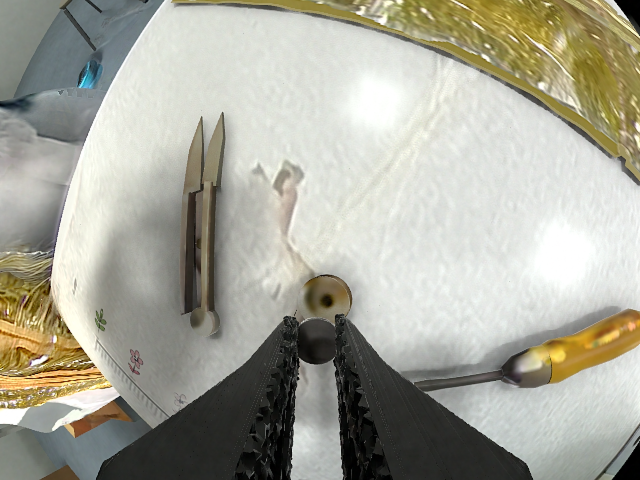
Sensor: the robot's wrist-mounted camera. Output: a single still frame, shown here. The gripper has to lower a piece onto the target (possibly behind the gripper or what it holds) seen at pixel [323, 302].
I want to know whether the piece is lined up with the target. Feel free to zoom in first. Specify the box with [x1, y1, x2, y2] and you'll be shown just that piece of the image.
[240, 250, 410, 420]
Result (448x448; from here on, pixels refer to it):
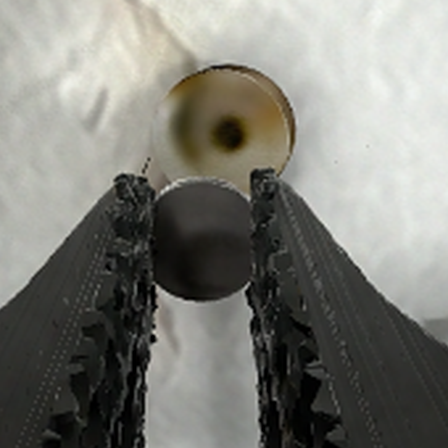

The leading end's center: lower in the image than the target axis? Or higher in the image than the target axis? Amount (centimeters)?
Lower, 0.84 cm

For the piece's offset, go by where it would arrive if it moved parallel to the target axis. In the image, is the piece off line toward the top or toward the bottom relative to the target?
Toward the bottom

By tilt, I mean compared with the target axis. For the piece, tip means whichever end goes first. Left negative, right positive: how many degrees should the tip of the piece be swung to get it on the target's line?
14°

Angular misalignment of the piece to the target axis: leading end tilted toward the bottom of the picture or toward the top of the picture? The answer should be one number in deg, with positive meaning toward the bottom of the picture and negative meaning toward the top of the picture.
5

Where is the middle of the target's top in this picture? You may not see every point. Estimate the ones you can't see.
(219, 139)

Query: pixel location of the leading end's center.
(201, 235)

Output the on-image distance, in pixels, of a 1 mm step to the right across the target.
5.8

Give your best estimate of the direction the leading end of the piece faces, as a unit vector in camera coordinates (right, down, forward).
[0.00, 0.09, 1.00]

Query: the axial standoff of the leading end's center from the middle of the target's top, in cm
2.50 cm

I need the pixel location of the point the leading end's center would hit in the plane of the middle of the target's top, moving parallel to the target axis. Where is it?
(240, 188)
